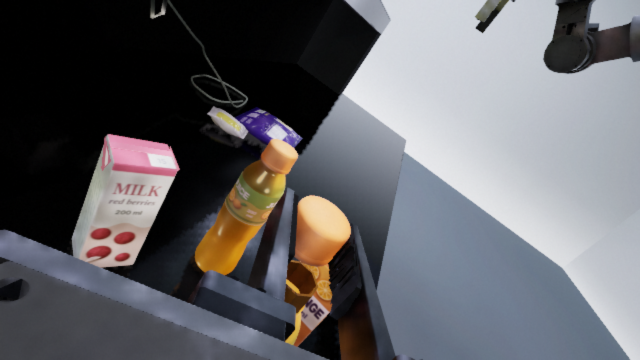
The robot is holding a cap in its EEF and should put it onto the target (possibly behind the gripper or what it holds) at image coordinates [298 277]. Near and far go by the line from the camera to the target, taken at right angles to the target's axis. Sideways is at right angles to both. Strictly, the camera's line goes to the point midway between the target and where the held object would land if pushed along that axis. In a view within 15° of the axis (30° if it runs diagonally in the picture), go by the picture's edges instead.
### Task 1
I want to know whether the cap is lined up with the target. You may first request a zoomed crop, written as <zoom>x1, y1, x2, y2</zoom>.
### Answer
<zoom>180, 170, 340, 330</zoom>
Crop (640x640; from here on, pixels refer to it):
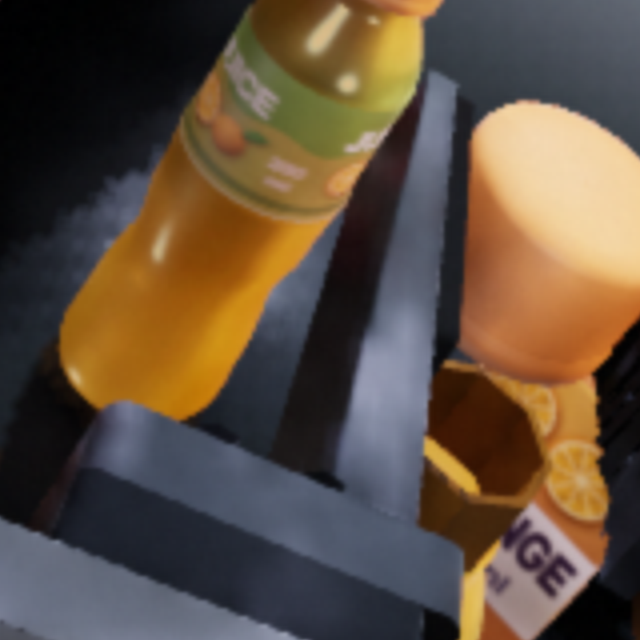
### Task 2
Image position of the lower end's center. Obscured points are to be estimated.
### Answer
(507, 284)
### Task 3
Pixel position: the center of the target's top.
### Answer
(475, 428)
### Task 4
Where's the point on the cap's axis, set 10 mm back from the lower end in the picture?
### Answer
(548, 233)
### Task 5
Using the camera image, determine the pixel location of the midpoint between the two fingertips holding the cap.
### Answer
(533, 206)
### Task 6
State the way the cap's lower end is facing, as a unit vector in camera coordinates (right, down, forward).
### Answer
[-0.52, 0.72, 0.46]
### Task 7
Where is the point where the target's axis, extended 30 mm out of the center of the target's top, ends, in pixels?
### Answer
(592, 284)
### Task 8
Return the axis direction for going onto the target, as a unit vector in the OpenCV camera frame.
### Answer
[-0.53, 0.74, 0.40]
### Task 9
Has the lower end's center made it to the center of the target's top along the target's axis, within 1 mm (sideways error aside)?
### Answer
No
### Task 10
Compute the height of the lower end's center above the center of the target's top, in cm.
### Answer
2.58 cm
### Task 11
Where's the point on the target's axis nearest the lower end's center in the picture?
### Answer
(574, 306)
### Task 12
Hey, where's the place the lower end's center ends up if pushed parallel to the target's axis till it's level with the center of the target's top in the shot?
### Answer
(409, 410)
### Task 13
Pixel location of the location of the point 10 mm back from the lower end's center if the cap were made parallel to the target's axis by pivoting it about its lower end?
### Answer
(548, 231)
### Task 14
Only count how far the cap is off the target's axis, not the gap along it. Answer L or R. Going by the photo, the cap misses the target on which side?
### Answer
L
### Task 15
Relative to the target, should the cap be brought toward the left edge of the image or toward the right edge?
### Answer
It should be brought toward the right edge.
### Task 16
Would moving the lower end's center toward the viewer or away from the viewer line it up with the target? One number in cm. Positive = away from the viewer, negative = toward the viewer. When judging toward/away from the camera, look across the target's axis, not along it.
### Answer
+0.62
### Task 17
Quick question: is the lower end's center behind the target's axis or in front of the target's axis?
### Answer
In front
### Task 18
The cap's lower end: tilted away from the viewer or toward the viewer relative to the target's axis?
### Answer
Away
